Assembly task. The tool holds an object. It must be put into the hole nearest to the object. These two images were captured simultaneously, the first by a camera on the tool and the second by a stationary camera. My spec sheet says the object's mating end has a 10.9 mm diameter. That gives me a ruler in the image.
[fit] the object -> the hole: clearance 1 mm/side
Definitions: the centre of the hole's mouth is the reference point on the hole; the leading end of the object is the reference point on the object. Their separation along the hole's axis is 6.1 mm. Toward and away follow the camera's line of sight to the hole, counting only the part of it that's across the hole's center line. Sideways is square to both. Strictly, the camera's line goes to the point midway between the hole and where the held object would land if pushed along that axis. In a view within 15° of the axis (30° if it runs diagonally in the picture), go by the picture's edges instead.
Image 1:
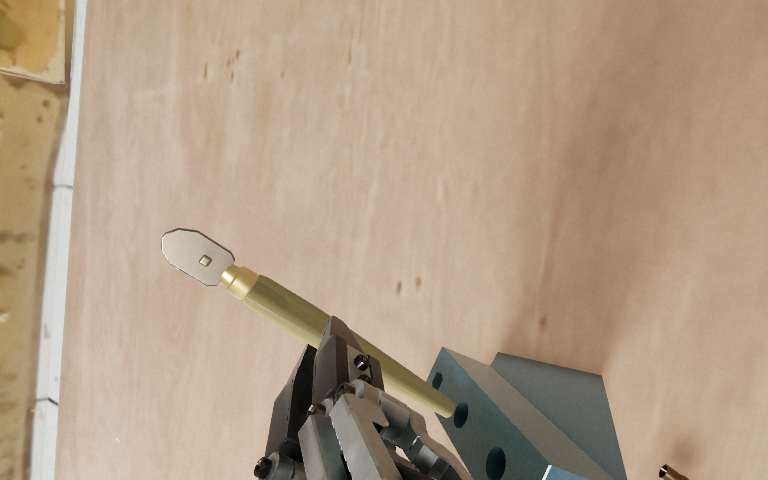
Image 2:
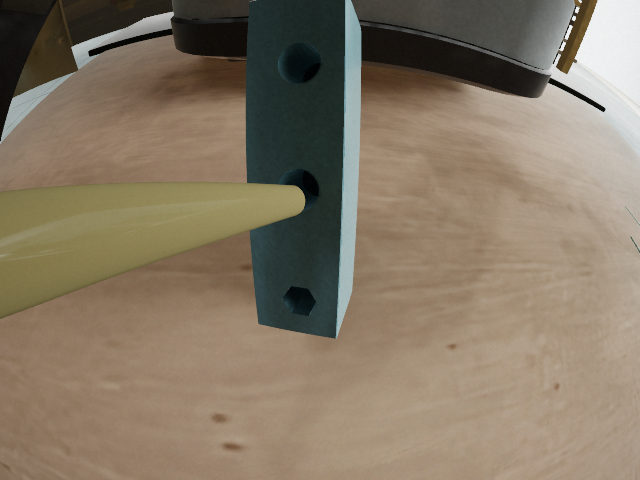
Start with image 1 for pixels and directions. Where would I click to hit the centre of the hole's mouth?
[460, 414]
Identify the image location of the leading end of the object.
[448, 409]
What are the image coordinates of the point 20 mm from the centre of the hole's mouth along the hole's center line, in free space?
[425, 401]
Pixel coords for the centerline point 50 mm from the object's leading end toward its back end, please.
[371, 361]
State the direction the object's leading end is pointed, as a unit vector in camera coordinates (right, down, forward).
[0.76, 0.57, 0.31]
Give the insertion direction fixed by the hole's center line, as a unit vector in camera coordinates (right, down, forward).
[0.89, 0.41, 0.19]
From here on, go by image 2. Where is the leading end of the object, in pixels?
[291, 200]
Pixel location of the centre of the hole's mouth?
[297, 190]
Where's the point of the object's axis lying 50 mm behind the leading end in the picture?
[117, 228]
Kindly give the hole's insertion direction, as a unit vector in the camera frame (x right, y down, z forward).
[0.25, -0.33, 0.91]
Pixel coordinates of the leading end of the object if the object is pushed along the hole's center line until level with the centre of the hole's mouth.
[298, 196]
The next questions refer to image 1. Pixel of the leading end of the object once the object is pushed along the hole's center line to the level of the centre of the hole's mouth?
[459, 413]
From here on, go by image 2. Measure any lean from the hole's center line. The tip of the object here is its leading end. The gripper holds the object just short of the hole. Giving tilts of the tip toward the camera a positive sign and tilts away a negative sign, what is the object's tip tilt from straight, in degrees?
+6°
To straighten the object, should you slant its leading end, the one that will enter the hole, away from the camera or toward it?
away
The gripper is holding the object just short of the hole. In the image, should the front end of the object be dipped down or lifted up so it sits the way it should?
up
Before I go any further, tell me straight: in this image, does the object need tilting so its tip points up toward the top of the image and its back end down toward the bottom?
Yes
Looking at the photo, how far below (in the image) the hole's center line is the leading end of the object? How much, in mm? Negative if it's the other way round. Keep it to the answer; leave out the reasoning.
2
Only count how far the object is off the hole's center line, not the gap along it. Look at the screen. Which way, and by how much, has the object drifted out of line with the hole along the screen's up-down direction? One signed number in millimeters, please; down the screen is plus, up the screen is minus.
+2 mm
